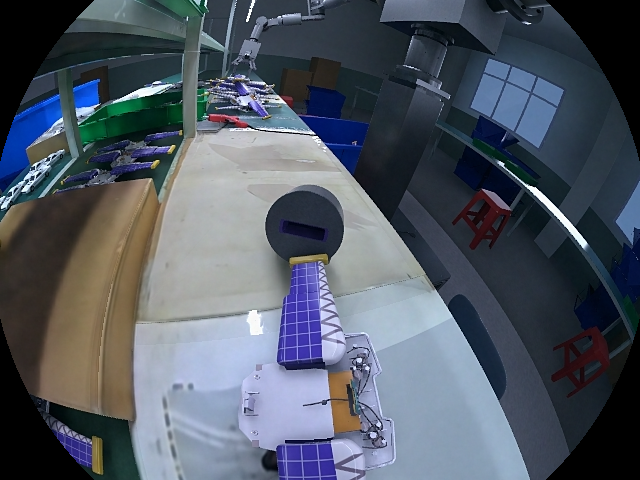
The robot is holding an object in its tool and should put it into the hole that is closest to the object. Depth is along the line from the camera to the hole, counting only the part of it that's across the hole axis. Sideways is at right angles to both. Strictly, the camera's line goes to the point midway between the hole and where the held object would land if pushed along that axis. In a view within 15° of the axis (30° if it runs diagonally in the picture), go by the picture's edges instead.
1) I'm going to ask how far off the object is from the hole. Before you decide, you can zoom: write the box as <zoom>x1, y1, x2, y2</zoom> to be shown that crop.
<zoom>190, 170, 430, 410</zoom>
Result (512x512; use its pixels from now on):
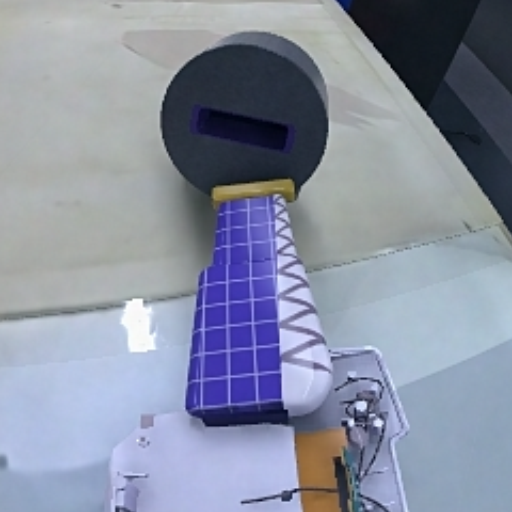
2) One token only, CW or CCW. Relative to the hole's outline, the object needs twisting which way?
CW
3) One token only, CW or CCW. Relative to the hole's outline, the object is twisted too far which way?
CCW
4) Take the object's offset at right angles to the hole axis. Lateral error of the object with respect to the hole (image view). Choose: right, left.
Right
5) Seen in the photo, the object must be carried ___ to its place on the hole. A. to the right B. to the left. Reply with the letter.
B
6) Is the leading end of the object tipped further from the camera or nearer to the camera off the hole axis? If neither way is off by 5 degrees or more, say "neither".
nearer
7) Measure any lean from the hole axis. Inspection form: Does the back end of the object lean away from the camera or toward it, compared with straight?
The back end leans 9.9° away from the camera.
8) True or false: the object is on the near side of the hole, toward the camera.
False
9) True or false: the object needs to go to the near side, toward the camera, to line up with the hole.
True
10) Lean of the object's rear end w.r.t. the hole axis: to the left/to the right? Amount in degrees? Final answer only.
right, 14.6 degrees
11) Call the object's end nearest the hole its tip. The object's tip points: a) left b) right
a
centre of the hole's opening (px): [241, 129]
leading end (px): [252, 187]
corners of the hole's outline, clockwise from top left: [199, 107], [289, 126], [284, 151], [195, 132]
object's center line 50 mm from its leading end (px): [257, 263]
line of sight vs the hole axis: 21.5 degrees
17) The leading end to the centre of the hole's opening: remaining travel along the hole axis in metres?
Can't tell exactly at this size: probably 0.0000 to 0.0160 m. A closer look would settle it.
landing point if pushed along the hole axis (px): [254, 181]
